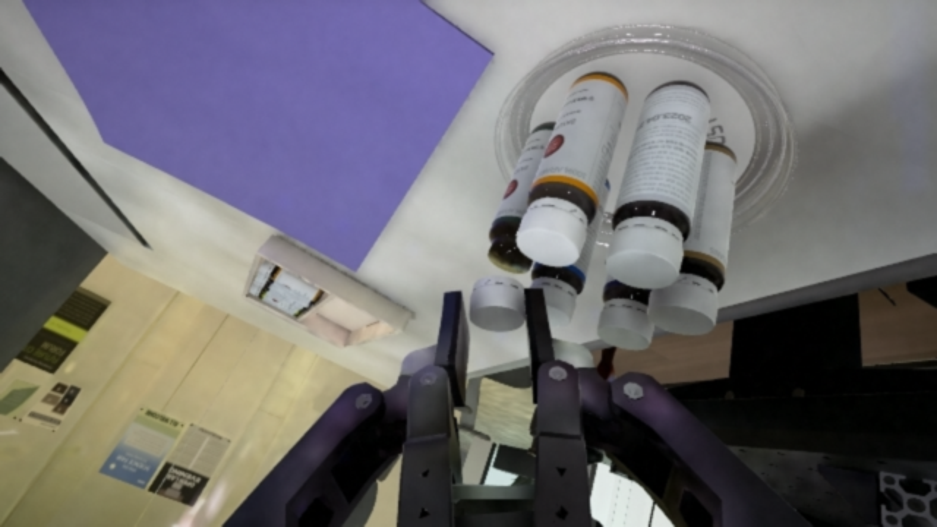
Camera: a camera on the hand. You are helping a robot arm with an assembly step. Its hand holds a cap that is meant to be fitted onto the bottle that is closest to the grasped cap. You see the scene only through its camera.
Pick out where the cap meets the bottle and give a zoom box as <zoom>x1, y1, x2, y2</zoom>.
<zoom>450, 190, 600, 340</zoom>
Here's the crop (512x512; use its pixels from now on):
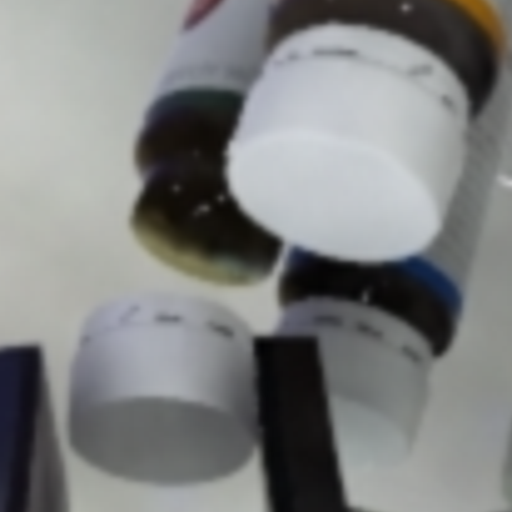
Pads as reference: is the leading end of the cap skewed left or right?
right
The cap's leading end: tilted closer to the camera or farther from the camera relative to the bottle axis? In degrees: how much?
farther, 8°
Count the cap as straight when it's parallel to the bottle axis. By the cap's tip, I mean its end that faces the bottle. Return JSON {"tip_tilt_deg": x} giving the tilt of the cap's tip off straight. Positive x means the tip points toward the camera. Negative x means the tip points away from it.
{"tip_tilt_deg": -8}
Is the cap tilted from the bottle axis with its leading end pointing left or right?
left
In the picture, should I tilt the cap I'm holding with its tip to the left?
No
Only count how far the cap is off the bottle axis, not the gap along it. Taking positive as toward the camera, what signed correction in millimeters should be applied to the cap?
+3.2 mm
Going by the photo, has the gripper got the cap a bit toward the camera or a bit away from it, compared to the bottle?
A bit away from the camera, 3.2 mm.
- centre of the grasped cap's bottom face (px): [167, 341]
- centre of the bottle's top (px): [202, 243]
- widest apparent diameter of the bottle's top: 154 px
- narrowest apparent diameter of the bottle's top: 74 px
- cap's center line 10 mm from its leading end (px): [162, 417]
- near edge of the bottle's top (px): [216, 206]
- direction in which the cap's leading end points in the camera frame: [0.10, -0.82, 0.57]
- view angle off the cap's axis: 58°
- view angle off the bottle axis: 62°
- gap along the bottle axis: 11.9 mm
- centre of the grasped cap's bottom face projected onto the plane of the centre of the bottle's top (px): [199, 256]
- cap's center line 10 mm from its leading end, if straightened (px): [139, 416]
